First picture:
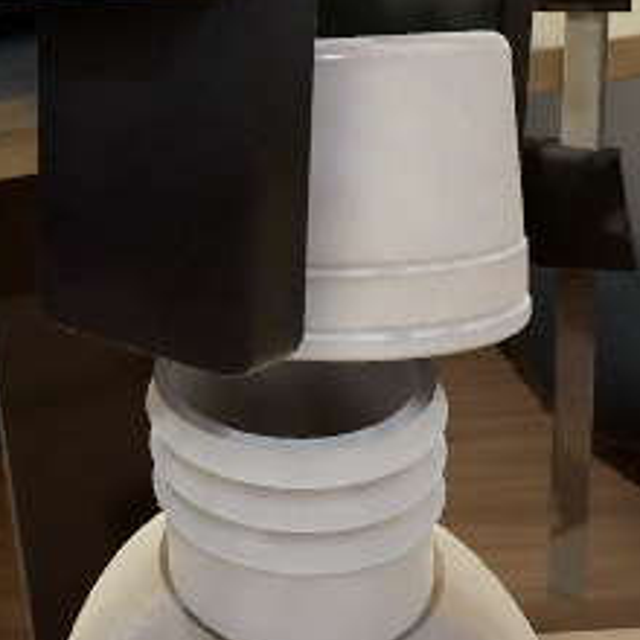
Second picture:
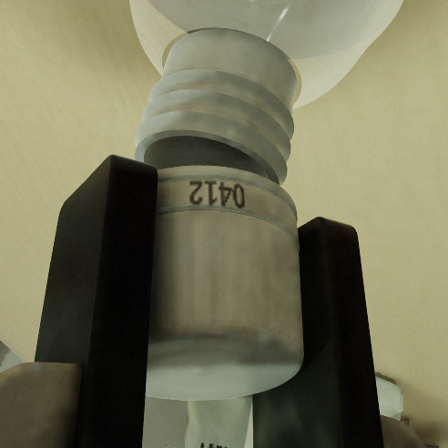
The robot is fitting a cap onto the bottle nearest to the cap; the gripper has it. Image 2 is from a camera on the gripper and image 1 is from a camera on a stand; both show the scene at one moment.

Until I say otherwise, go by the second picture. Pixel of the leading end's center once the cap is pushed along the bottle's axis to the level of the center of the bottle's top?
[206, 183]
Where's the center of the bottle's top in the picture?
[205, 173]
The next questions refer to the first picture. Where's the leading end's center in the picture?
[328, 308]
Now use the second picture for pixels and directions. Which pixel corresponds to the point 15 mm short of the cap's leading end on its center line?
[199, 310]
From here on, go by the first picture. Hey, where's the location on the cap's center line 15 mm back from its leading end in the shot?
[323, 139]
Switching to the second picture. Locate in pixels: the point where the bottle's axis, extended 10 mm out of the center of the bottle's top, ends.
[191, 228]
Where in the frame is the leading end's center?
[198, 216]
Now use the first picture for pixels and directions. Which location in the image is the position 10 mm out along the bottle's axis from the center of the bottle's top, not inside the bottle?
[288, 268]
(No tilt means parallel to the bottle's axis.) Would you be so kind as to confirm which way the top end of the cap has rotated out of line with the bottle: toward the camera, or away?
Away
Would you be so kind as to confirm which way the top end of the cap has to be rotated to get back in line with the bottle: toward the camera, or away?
Toward
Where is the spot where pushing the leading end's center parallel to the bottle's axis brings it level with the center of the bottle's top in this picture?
[329, 369]
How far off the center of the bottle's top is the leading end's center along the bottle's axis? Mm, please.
6.1 mm
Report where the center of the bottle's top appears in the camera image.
[291, 367]
